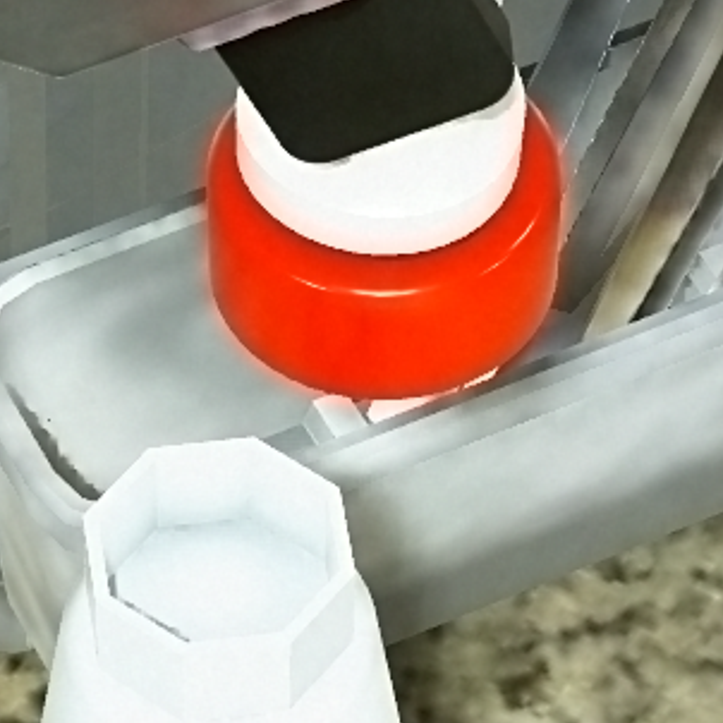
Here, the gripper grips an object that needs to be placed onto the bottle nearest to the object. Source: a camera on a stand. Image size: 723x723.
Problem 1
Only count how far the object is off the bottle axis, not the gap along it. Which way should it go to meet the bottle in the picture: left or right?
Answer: Left
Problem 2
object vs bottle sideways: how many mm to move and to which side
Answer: 15.6 mm, left
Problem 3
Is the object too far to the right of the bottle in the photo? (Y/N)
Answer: Y
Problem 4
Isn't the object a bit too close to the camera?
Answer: No
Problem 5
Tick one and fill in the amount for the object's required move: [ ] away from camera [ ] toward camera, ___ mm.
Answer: Toward camera, 8.7 mm
